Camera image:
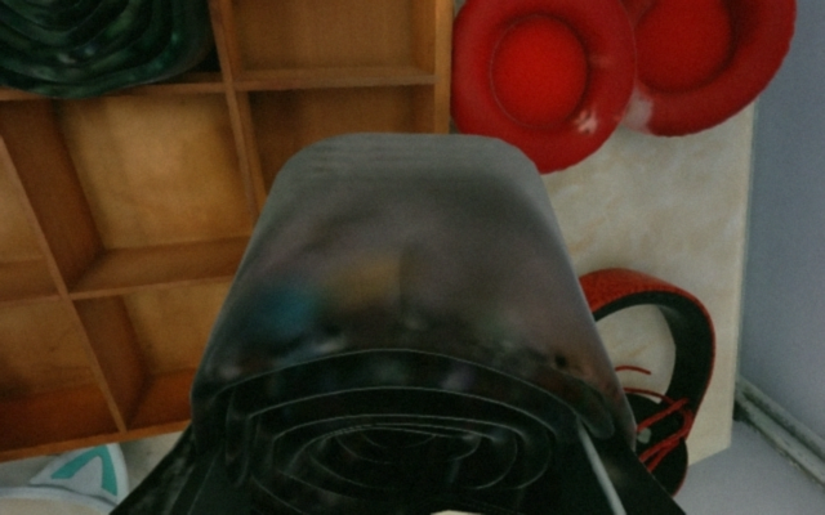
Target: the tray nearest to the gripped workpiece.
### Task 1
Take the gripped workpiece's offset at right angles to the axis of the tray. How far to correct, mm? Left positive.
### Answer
10 mm
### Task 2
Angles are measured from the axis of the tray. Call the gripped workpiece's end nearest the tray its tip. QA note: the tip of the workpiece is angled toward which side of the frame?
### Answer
Right
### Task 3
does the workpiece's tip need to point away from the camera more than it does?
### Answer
yes
